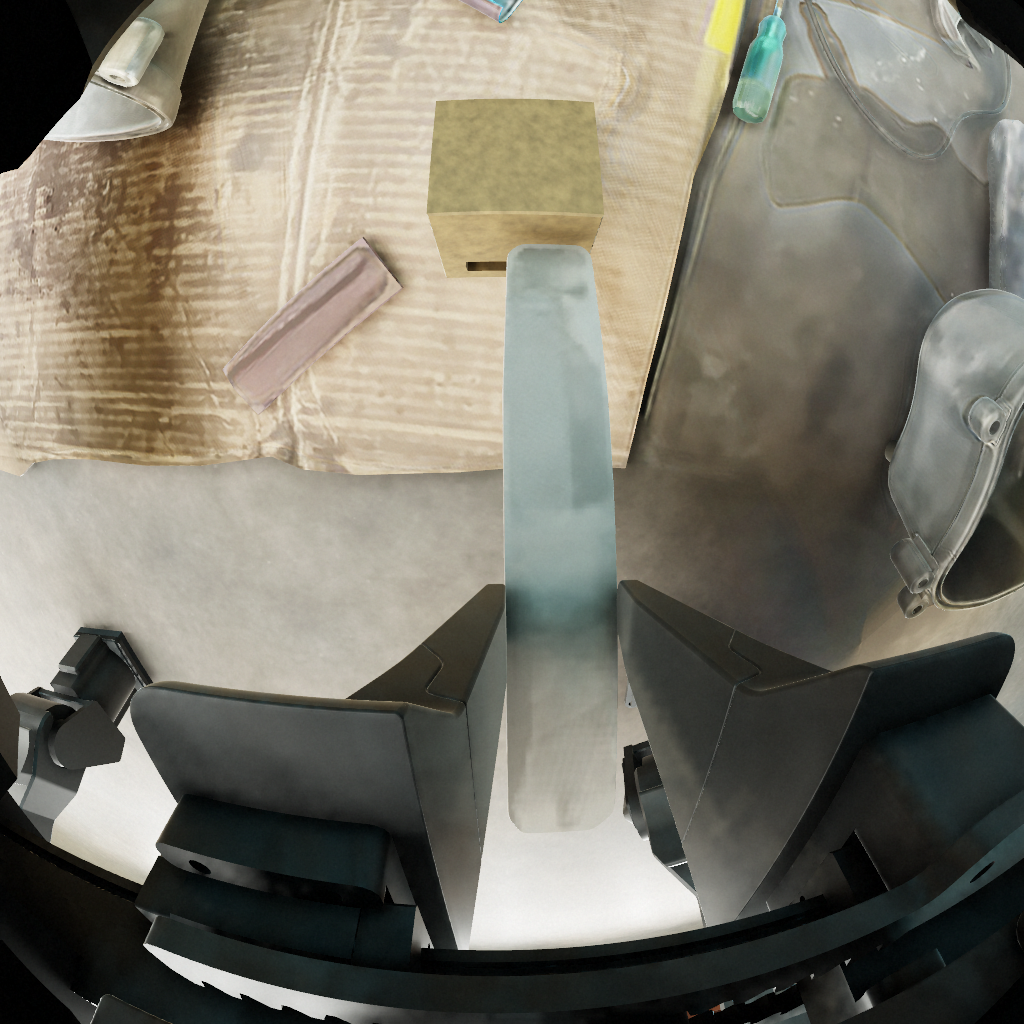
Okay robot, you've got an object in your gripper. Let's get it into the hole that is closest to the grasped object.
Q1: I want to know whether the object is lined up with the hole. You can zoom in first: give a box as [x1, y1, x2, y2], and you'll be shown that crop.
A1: [400, 110, 820, 530]
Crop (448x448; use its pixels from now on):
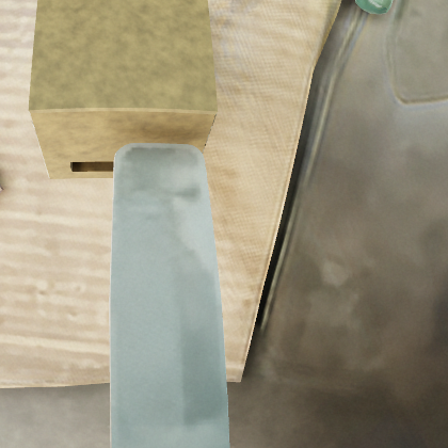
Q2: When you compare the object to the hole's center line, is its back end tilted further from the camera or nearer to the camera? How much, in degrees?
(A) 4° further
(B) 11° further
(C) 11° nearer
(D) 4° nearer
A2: C
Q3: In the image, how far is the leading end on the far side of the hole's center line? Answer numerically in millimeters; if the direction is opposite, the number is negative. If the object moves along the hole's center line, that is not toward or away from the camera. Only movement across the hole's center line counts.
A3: -19.9
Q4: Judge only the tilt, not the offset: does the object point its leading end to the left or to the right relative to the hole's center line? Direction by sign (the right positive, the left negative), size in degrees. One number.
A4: -1
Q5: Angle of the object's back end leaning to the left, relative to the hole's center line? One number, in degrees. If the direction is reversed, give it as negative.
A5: -1
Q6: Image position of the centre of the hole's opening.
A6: (121, 166)
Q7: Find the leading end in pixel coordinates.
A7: (159, 144)
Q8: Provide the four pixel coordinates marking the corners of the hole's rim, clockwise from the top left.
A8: (69, 162), (172, 162), (170, 172), (71, 171)
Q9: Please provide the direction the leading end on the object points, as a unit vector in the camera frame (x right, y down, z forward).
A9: [-0.01, -0.99, 0.14]
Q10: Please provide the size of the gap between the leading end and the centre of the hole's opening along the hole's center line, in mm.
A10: 2.8 mm
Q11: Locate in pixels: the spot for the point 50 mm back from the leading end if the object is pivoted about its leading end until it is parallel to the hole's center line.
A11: (162, 332)
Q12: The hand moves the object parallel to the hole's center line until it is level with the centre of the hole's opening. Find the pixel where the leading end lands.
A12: (159, 135)
